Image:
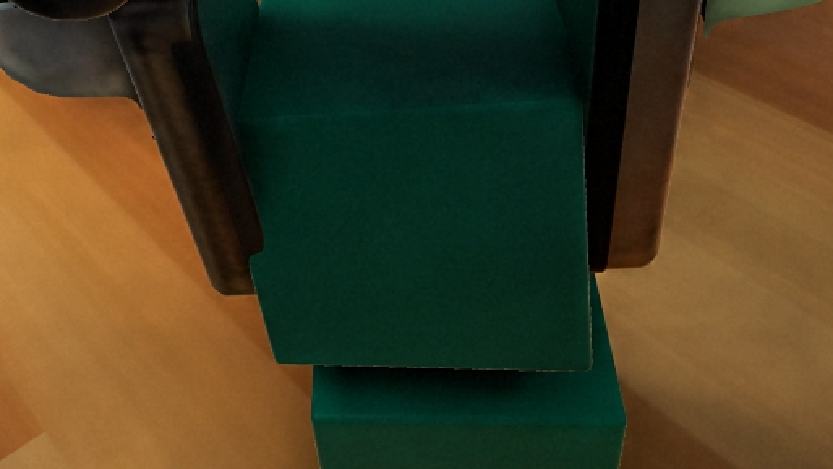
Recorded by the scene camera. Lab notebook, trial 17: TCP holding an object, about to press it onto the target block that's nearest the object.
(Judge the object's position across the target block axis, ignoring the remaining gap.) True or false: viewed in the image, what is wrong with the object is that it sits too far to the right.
False
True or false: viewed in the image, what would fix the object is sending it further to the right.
True
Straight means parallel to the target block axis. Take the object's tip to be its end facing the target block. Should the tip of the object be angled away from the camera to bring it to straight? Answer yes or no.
yes
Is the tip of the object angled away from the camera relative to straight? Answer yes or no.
no
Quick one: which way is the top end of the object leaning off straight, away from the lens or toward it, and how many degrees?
Away from the lens, 6°
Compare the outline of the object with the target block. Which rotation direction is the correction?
Counterclockwise
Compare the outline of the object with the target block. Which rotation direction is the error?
Clockwise
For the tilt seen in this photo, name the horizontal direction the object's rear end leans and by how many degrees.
Left, 5°
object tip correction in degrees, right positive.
-5
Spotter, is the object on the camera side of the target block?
No
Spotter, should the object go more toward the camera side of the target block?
Yes
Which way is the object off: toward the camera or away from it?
Away from the camera, 2 mm.
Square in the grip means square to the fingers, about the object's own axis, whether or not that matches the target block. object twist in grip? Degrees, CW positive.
+6°
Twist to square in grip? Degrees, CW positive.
-6°
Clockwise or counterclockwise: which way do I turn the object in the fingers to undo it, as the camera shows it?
counterclockwise
